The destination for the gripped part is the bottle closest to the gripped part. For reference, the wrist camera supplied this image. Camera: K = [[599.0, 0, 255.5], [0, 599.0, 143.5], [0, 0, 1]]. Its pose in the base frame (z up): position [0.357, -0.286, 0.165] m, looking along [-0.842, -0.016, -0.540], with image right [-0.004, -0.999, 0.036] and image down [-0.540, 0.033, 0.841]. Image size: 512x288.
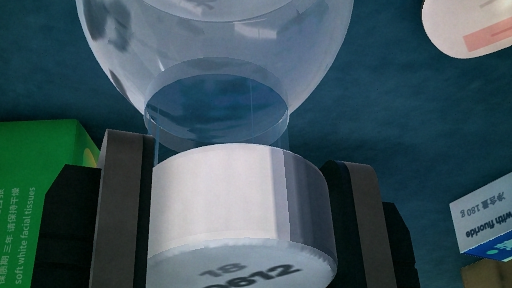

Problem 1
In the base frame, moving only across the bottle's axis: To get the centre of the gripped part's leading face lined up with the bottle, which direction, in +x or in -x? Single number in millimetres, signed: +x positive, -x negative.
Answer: -1.8
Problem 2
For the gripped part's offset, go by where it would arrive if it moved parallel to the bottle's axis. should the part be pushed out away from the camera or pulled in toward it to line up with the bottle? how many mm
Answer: pushed out away from the camera, 2.0 mm
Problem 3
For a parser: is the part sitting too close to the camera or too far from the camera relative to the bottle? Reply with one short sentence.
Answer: It is too close to the camera.
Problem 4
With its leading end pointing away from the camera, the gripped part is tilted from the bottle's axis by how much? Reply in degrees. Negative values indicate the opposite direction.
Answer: 0
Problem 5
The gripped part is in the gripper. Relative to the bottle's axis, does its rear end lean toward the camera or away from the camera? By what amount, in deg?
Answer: 0°
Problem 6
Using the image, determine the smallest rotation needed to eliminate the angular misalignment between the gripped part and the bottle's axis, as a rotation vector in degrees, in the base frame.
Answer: [-1, 0, 0]
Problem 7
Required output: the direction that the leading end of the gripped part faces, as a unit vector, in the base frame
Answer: [0.00, 0.01, -1.00]
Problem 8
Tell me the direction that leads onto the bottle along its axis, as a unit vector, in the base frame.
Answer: [0.00, 0.00, -1.00]
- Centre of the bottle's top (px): [217, 180]
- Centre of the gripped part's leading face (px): [233, 189]
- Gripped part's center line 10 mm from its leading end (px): [235, 246]
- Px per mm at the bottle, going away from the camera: 2.9
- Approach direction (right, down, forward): [-0.04, -0.84, 0.54]
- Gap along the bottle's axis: 2.9 mm
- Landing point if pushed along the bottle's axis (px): [232, 174]
